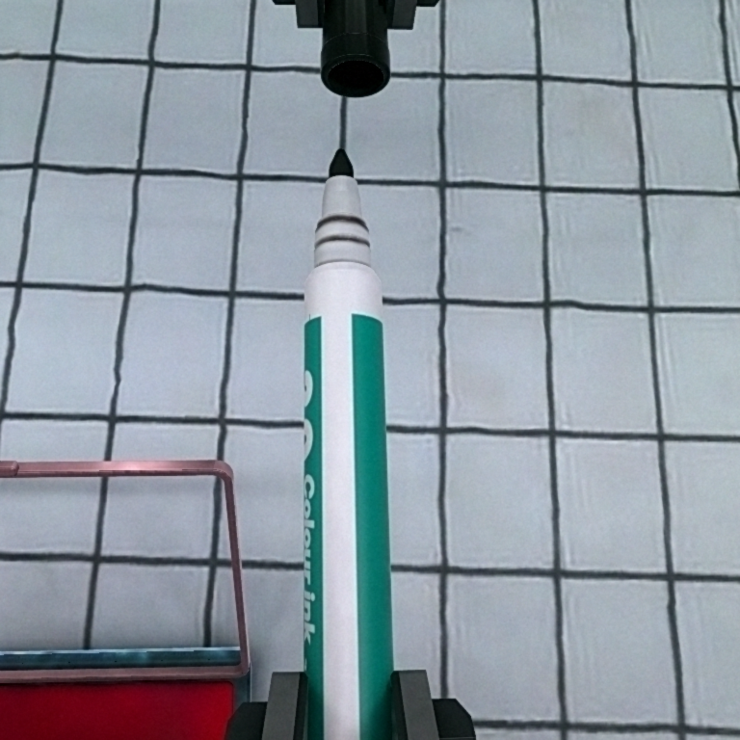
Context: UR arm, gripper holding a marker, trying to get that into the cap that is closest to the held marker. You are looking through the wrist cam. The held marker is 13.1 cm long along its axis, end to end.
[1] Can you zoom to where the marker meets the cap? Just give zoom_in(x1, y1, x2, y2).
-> zoom_in(170, 0, 470, 300)
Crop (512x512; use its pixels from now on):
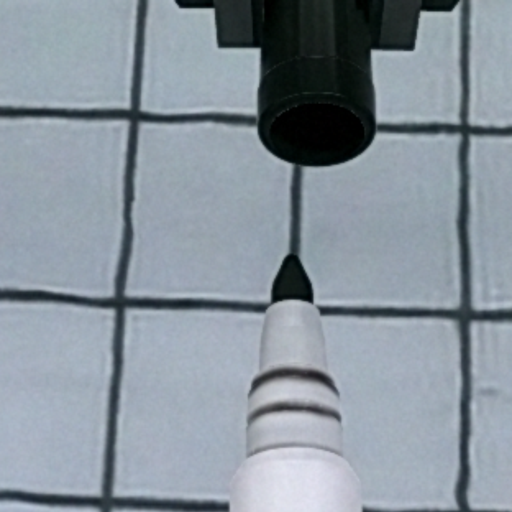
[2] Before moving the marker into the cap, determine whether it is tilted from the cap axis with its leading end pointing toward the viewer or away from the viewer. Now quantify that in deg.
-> 1° toward
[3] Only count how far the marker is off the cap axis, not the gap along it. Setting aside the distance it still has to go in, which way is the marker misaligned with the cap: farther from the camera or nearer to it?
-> Nearer
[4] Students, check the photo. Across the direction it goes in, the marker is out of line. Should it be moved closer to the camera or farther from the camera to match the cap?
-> Farther
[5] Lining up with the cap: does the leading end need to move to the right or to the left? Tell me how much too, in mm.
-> 3.6 mm right
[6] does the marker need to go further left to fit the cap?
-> no
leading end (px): [291, 256]
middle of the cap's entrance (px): [317, 133]
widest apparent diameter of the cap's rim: 95 px
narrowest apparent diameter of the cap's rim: 59 px
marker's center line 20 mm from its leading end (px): [293, 399]
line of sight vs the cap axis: 54°
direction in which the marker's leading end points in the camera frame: [-0.02, -0.96, 0.28]
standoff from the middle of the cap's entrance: 20.9 mm
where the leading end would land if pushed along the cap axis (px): [290, 116]
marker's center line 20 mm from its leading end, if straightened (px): [293, 398]
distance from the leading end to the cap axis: 5.1 mm
